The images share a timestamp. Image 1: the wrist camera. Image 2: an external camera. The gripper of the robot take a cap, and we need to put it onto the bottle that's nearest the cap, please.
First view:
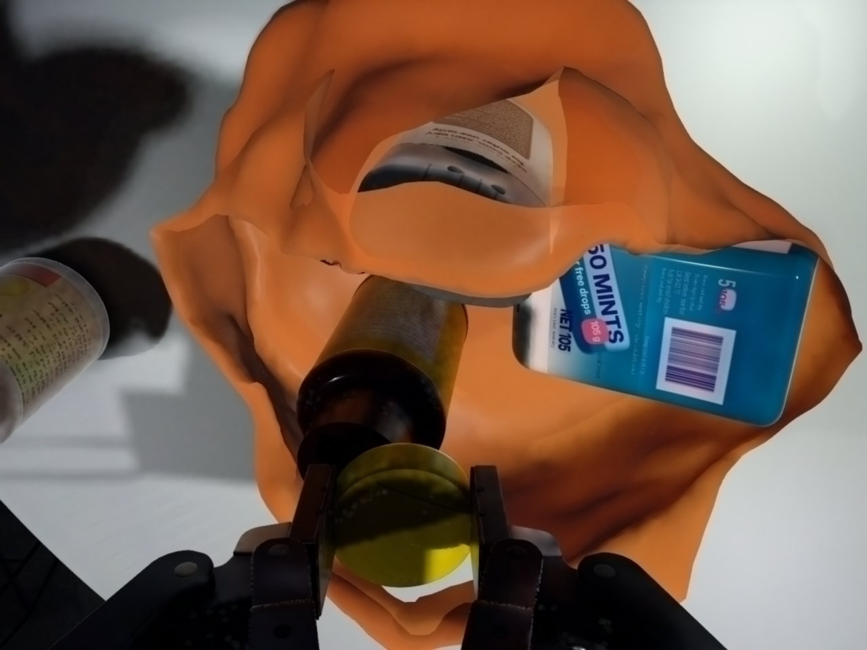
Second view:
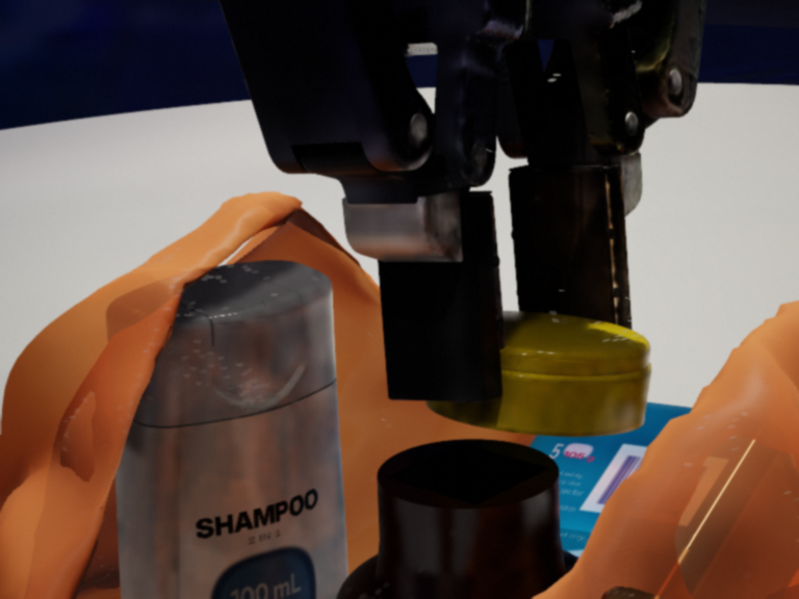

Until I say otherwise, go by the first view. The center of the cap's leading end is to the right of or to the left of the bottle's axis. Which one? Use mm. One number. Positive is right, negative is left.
17
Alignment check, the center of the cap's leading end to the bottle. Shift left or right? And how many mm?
left, 17 mm
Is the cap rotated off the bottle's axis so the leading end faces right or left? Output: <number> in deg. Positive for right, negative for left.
-11
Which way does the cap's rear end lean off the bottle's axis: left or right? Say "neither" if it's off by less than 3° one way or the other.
right
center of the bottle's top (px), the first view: (350, 468)
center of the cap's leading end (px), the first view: (402, 499)
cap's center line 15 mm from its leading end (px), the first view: (402, 536)
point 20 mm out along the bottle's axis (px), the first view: (332, 514)
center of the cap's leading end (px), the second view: (535, 411)
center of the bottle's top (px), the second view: (468, 472)
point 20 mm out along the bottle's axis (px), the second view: (465, 368)
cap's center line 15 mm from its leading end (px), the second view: (542, 330)
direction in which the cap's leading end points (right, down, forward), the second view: [-0.08, 0.98, 0.18]
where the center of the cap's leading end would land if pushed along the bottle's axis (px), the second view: (535, 446)
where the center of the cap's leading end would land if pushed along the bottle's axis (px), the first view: (406, 483)
